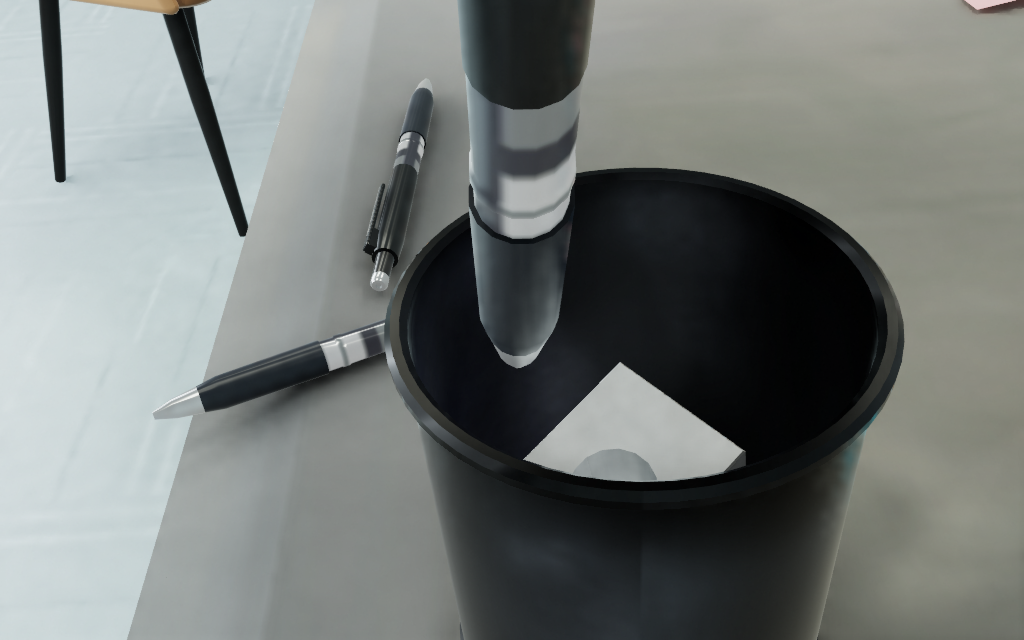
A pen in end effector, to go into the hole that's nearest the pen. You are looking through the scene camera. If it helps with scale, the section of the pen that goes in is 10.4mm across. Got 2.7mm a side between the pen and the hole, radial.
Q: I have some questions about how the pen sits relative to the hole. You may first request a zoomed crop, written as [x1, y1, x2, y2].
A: [390, 130, 860, 600]
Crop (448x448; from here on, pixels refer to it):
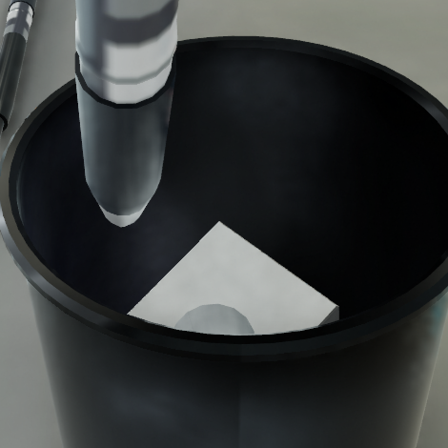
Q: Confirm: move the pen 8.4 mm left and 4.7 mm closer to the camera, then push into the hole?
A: Not yet. That move goes the wrong way. Tilt the pen's back end 7° left and 16° farther from the camera, pivoting on its leading end. Shift the pen 8.4 mm right and 4.7 mm closer to the camera. Then push it straight in.
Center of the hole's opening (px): (212, 342)
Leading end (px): (122, 219)
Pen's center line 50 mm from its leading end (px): (125, 71)
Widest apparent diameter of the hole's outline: 86 px
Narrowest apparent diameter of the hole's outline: 78 px
